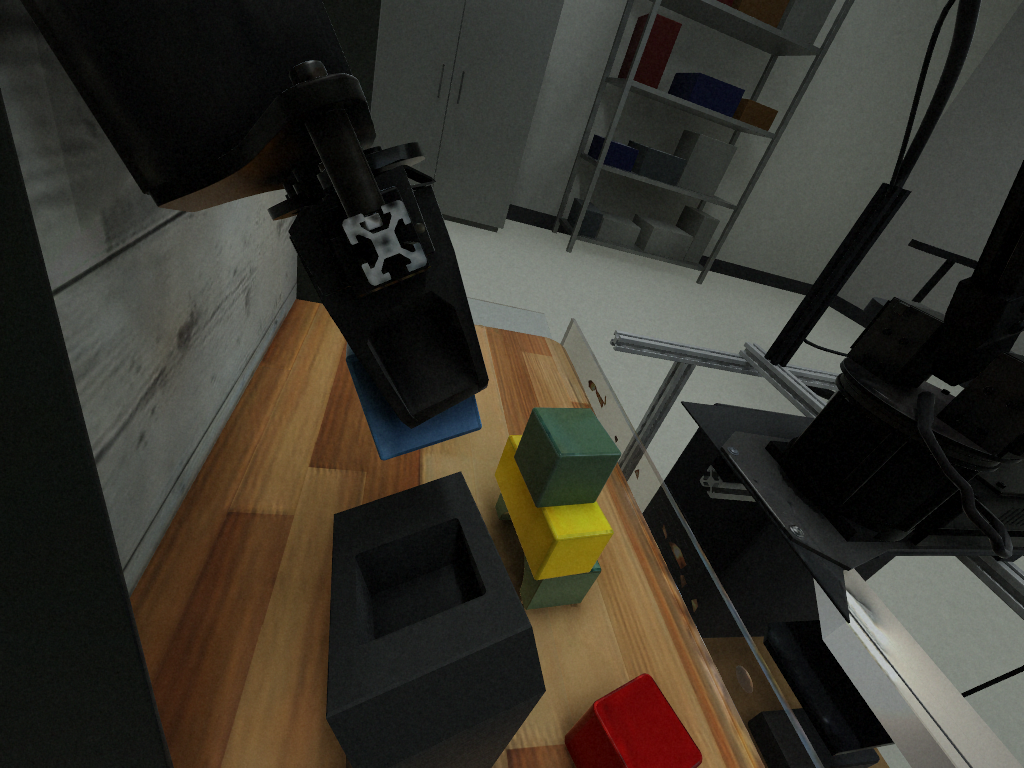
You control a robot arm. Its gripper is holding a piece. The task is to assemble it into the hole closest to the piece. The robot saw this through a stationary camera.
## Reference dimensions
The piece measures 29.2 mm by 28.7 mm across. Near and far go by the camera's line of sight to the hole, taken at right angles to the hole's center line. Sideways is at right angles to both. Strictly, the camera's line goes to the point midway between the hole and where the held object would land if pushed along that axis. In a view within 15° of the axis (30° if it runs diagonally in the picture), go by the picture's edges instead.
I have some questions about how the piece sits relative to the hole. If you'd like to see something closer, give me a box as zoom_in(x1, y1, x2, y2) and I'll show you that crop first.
zoom_in(300, 308, 760, 768)
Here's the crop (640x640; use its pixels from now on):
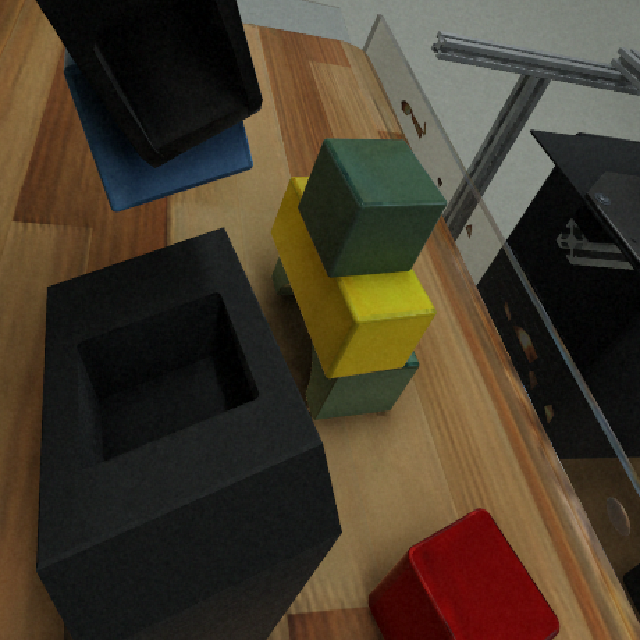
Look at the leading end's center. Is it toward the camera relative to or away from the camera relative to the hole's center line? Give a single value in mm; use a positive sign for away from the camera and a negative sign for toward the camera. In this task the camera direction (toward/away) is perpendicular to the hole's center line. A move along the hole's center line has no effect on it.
16.1
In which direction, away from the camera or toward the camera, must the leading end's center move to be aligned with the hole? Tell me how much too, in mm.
Toward, 16.1 mm
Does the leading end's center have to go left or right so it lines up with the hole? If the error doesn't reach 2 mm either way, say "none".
Left
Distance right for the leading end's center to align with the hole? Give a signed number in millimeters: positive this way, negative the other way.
-15.3
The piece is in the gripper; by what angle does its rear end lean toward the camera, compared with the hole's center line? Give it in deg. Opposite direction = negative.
-1
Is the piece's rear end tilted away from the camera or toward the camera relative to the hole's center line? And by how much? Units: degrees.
Away, 1 degree
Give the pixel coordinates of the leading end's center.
[175, 163]
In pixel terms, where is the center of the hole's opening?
[160, 367]
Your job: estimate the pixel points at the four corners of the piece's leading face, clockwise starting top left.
[105, 157], [224, 121], [255, 170], [112, 216]
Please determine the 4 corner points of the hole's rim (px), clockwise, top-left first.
[76, 343], [220, 290], [260, 397], [80, 471]
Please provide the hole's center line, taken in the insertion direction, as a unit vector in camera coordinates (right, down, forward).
[0.17, 0.90, 0.40]
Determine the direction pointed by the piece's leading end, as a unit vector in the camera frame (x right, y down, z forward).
[0.18, 0.91, 0.38]
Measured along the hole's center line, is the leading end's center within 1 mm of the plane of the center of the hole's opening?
No
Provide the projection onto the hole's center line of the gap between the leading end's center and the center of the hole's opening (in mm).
36.7 mm
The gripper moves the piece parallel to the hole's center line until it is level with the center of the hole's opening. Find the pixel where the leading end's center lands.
[212, 296]
